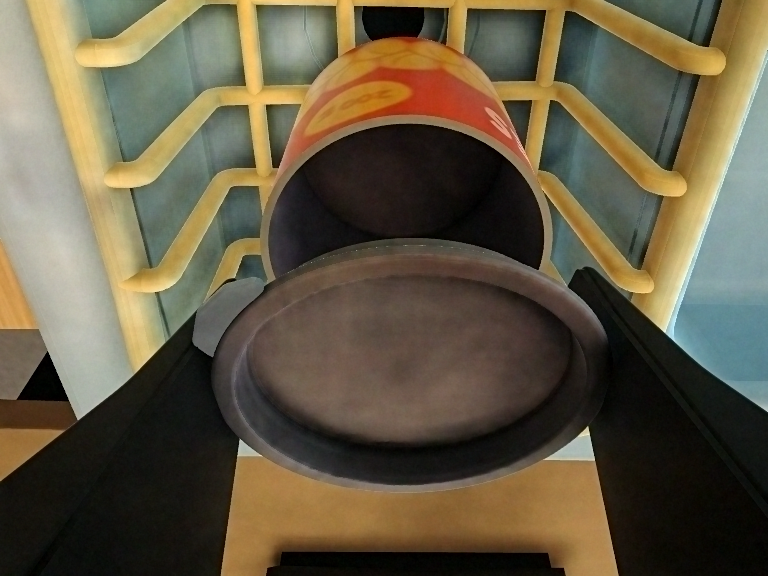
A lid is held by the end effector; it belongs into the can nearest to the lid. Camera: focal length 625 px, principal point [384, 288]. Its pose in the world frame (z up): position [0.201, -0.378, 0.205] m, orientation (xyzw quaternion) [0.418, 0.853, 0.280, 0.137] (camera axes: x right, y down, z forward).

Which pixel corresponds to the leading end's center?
[408, 360]
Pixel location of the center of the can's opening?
[405, 253]
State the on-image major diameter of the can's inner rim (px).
276
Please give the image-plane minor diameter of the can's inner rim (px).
233
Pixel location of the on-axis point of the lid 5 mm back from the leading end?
[409, 383]
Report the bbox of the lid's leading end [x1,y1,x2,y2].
[244, 237, 574, 446]
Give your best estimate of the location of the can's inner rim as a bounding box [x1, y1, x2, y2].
[268, 120, 544, 355]
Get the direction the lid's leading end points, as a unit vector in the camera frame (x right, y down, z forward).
[-0.01, -0.70, 0.71]
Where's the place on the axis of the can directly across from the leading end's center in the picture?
[410, 348]
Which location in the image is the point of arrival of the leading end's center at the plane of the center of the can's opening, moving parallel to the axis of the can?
[404, 264]
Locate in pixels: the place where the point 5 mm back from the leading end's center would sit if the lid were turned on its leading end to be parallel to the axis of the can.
[409, 380]
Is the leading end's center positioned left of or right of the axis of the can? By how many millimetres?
0.4 mm left
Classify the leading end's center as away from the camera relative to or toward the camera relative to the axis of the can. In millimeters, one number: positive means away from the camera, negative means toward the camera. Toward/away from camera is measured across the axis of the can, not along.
2.9
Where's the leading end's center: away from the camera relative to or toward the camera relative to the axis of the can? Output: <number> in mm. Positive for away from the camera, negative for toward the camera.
2.9
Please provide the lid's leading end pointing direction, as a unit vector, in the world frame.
[-0.11, -0.10, -0.99]
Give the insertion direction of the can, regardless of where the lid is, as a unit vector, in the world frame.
[0.00, 0.00, -1.00]
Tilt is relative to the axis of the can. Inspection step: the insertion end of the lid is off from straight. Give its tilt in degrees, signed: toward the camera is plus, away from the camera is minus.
8°
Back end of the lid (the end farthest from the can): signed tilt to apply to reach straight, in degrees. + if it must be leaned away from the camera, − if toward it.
-8°
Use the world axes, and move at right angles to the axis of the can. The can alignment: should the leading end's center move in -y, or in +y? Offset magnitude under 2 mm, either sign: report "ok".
ok
